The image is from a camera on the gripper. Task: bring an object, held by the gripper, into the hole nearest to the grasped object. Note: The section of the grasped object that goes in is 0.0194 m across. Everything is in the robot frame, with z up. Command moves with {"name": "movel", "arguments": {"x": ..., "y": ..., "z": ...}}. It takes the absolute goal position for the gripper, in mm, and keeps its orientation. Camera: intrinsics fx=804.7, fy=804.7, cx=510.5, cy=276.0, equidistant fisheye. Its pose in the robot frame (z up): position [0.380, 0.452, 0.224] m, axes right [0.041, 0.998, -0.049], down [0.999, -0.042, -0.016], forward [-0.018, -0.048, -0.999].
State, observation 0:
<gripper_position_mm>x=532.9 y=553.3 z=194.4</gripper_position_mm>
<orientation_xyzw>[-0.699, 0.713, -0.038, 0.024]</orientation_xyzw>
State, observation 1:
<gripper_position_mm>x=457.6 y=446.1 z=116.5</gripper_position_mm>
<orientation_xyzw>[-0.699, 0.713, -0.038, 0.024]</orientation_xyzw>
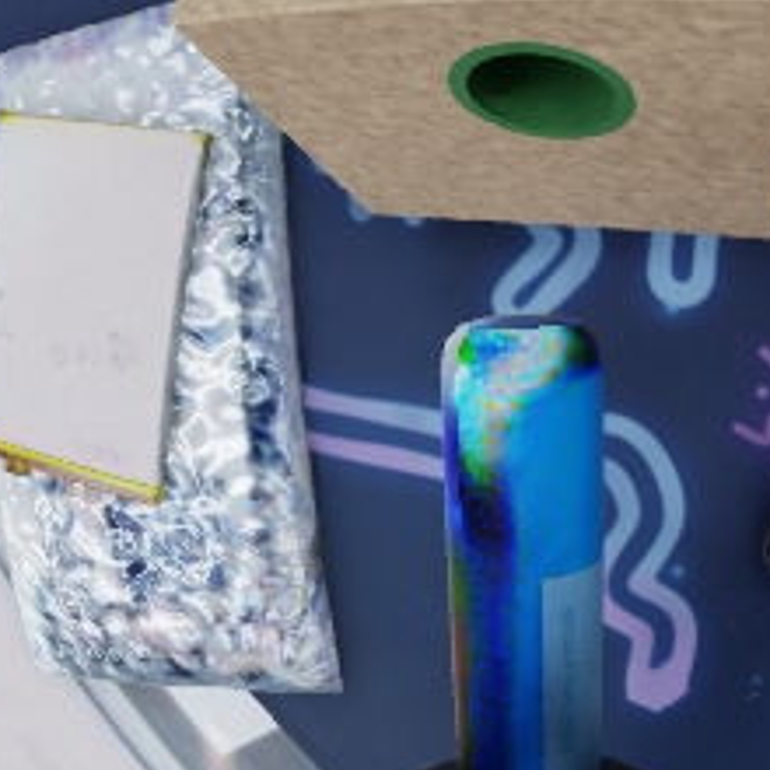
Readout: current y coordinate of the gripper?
446.1

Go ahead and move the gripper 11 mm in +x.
{"name": "movel", "arguments": {"x": 468.6, "y": 446.1, "z": 116.5}}

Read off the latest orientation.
[-0.699, 0.713, -0.038, 0.024]

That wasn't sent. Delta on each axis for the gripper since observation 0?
x=-75.3 y=-107.2 z=-77.9

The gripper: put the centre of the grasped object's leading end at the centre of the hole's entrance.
{"name": "movel", "arguments": {"x": 429.1, "y": 449.6, "z": 108.3}}
